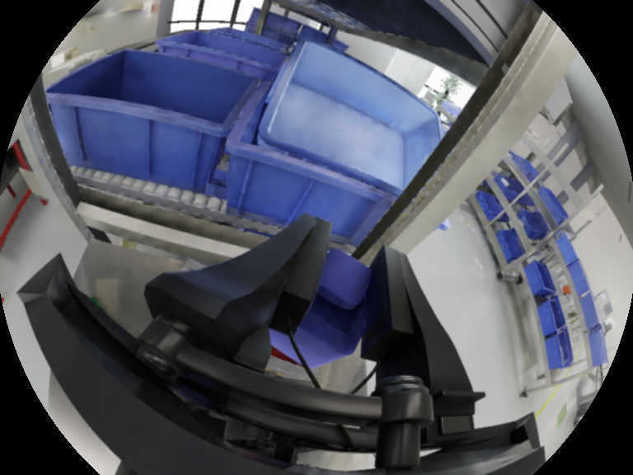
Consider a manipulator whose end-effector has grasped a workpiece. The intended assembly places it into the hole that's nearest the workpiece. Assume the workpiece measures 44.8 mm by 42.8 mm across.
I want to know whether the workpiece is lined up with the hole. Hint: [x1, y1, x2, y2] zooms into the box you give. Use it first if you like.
[200, 260, 380, 440]
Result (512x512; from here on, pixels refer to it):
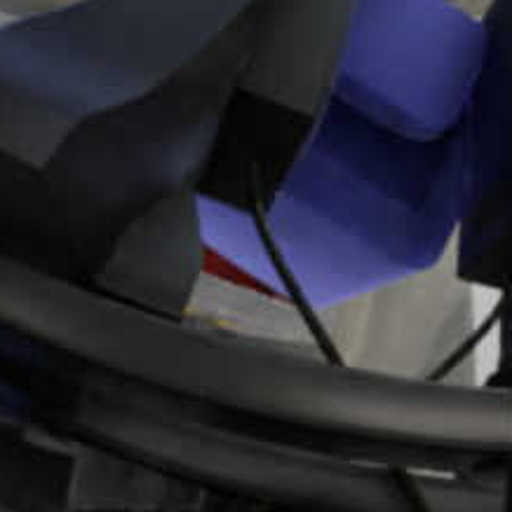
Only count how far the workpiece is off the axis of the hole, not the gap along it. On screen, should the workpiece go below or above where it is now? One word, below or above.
above
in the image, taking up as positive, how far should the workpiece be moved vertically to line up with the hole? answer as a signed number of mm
+1 mm
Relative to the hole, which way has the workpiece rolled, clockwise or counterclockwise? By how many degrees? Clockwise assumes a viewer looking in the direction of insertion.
14° clockwise
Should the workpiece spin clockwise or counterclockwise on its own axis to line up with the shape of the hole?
counterclockwise
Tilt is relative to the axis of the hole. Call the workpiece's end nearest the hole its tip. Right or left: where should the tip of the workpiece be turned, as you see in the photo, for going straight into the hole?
left
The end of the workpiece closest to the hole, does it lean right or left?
It leans right.
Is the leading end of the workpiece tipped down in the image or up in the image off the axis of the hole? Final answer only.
down
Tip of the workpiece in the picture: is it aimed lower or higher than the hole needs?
lower
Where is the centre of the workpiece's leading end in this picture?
(285, 201)
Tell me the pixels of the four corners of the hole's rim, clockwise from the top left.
(230, 150), (349, 198), (313, 312), (184, 264)
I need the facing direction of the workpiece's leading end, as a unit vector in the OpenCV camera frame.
[-0.26, 0.61, 0.75]
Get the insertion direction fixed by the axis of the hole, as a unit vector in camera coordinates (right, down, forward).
[-0.31, 0.55, 0.77]
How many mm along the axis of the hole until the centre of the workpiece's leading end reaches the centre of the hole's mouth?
Hard to tell at this size: probably 49 to 73 mm. A closer look would settle it.
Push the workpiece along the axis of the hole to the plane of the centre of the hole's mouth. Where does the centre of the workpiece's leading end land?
(240, 233)
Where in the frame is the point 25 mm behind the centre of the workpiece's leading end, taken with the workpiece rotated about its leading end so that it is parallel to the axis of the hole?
(314, 181)
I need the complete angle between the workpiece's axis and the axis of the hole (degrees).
5
